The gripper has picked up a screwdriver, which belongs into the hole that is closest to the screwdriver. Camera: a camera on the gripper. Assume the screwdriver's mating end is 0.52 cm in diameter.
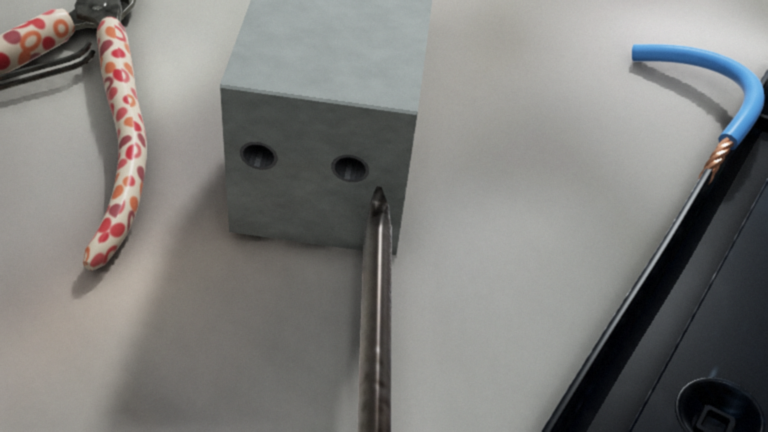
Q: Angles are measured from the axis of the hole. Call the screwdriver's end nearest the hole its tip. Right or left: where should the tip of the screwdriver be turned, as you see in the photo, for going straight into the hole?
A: right
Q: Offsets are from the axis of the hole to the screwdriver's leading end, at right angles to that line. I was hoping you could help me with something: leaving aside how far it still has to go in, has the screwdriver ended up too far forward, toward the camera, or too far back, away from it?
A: back
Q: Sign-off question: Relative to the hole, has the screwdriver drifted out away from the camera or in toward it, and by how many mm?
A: Out away from the camera, 0.9 mm
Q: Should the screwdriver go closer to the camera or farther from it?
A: Closer
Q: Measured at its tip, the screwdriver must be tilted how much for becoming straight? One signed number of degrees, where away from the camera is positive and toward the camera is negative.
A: -5°
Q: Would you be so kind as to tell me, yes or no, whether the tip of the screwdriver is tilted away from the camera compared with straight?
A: Yes
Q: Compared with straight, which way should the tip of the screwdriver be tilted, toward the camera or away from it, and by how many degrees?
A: Toward the camera, 5°
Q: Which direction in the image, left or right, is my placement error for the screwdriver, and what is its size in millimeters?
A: Right, 6.2 mm
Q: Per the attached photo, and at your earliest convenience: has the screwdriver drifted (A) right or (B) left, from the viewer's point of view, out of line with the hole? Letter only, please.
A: A
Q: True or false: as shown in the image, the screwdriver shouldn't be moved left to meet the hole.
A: False
